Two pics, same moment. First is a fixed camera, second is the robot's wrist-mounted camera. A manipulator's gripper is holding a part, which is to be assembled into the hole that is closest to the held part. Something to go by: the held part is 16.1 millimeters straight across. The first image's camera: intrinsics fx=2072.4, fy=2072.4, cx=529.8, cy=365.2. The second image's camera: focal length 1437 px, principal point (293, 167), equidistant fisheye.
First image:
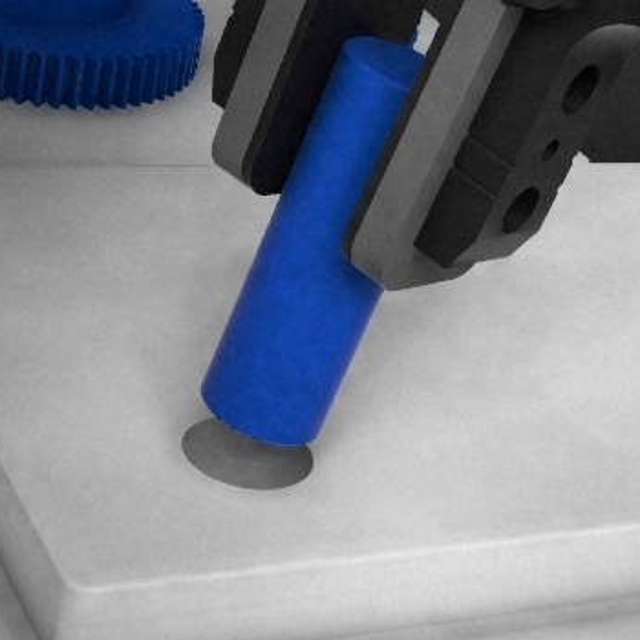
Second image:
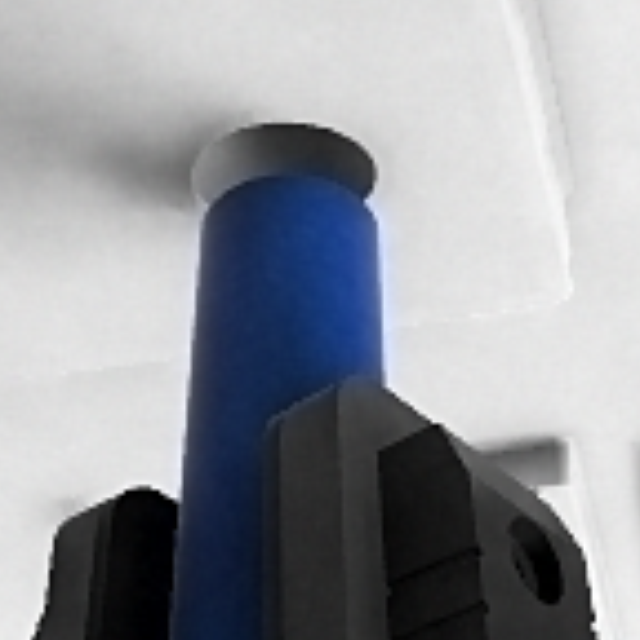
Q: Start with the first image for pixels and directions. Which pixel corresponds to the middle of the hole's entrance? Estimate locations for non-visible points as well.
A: (248, 450)

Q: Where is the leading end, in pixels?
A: (259, 411)

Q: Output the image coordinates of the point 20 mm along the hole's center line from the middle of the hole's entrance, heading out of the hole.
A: (276, 316)

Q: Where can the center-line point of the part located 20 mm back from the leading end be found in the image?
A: (317, 277)

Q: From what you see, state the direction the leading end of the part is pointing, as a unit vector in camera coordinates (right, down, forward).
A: [-0.41, 0.83, 0.38]

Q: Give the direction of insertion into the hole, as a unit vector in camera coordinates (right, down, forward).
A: [-0.24, 0.85, 0.47]

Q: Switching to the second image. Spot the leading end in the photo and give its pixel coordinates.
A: (290, 234)

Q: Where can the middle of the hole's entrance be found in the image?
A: (284, 179)

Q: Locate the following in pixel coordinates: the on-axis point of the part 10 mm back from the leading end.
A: (288, 318)

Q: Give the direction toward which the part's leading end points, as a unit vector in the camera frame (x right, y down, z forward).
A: [0.01, -0.68, 0.73]

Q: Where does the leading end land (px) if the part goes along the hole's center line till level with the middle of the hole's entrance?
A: (289, 177)

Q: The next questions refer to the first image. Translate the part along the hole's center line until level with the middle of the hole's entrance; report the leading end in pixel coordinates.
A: (250, 453)

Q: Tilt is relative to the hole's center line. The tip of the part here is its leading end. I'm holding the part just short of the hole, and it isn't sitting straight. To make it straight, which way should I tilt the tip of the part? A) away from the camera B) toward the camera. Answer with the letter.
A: A

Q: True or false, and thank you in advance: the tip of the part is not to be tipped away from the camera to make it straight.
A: False

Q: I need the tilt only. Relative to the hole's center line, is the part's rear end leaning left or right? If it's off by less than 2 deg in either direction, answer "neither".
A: Right

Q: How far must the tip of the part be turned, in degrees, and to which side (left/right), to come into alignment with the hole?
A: 10 degrees, right

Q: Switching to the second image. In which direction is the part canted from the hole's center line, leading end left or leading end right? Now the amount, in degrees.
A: 1 deg right
